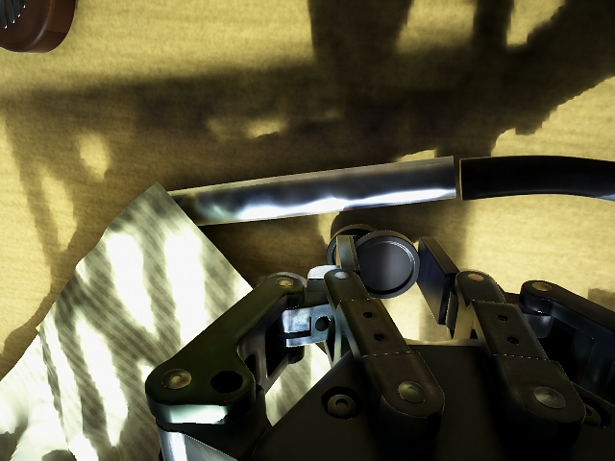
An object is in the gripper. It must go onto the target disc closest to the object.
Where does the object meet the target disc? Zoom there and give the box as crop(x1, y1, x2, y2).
crop(280, 120, 510, 350)
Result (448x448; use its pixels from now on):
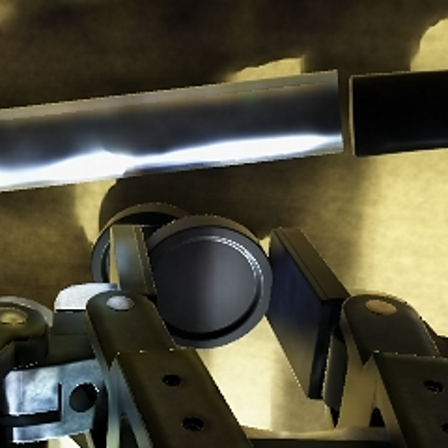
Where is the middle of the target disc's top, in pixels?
(153, 272)
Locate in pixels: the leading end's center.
(199, 277)
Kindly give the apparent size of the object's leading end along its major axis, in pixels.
137 px
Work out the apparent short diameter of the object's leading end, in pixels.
119 px
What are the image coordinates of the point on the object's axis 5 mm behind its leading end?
(202, 287)
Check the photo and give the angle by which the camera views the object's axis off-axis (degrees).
29°
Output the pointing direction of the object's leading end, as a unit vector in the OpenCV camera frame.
[0.02, -0.38, 0.92]
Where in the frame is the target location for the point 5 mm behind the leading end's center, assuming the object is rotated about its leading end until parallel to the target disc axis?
(197, 286)
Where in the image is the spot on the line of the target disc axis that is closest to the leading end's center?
(149, 282)
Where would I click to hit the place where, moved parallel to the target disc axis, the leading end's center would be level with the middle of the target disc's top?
(201, 266)
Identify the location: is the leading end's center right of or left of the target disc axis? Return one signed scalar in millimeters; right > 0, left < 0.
10.9
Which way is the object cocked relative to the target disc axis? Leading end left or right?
left
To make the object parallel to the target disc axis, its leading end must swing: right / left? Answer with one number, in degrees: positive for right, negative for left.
14
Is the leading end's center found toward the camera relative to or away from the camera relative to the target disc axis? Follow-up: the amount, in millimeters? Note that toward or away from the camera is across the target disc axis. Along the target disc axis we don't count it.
toward, 4.9 mm
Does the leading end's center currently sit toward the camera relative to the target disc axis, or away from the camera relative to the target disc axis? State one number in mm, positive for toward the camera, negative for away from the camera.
4.9
